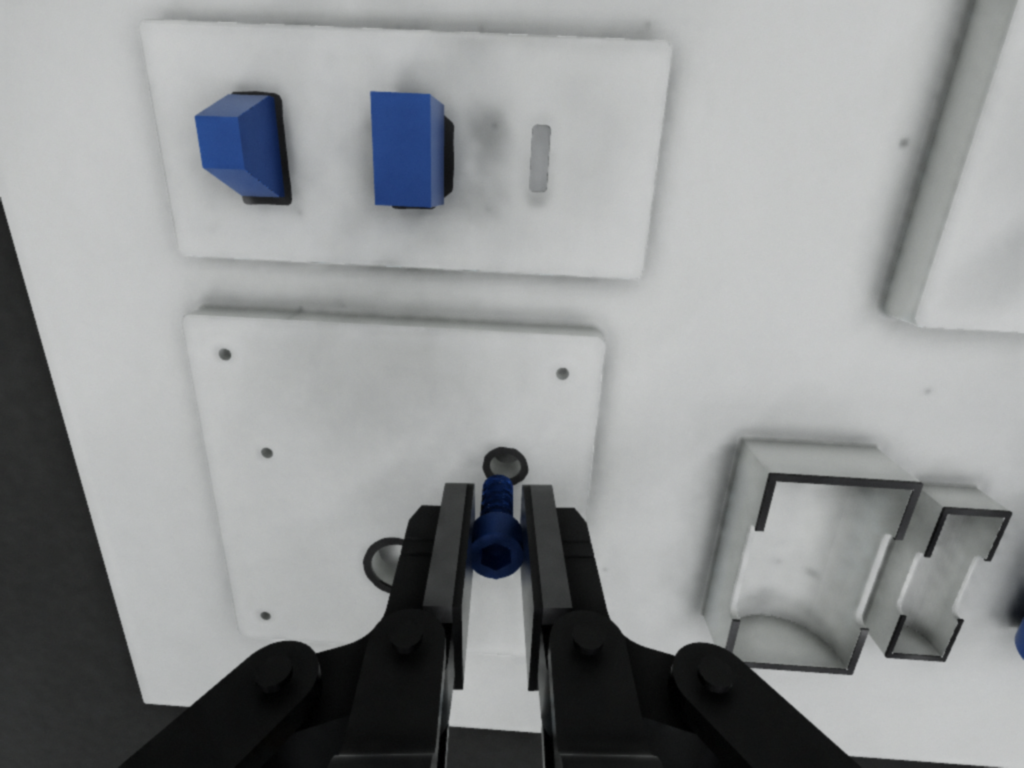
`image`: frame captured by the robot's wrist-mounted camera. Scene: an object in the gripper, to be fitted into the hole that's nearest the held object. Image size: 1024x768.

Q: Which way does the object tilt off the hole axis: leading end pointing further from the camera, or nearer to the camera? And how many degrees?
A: 1° nearer

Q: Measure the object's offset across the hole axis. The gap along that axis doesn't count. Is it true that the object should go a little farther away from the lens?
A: No

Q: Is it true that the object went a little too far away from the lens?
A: Yes

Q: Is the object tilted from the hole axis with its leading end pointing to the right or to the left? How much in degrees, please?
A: 4° left

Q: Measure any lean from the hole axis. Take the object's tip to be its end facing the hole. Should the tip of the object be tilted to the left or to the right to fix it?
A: The tip should be tilted to the right.

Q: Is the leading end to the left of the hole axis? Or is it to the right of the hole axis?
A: Left

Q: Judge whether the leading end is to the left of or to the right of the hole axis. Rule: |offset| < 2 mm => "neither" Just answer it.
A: neither

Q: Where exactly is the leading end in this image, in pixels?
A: [497, 486]

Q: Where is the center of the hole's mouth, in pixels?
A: [505, 467]

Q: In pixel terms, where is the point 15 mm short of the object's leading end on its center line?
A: [497, 520]

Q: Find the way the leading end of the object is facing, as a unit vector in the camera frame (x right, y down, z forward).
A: [-0.02, -0.38, 0.93]

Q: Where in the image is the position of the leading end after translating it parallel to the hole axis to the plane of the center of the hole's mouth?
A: [499, 471]

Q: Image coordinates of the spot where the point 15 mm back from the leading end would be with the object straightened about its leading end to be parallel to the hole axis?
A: [493, 519]
